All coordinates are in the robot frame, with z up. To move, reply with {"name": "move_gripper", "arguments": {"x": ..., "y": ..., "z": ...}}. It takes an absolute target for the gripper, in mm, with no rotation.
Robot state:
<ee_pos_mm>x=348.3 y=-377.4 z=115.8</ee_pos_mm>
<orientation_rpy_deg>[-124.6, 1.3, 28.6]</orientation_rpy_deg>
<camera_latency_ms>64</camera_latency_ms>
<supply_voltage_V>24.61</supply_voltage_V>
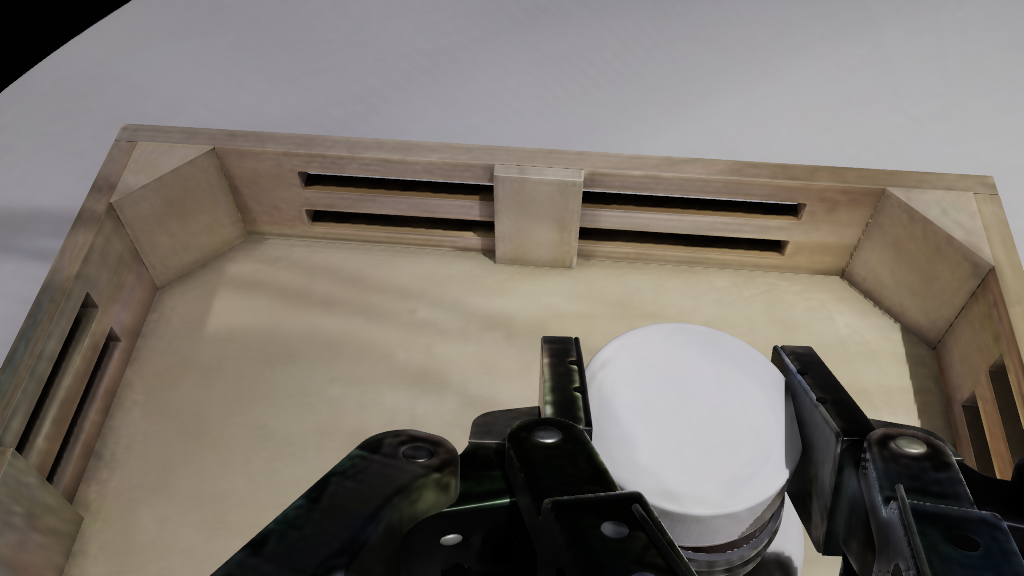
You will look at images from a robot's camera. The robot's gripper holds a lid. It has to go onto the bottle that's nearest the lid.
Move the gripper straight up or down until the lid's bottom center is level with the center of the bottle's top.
{"name": "move_gripper", "arguments": {"x": 348.3, "y": -377.4, "z": 95.2}}
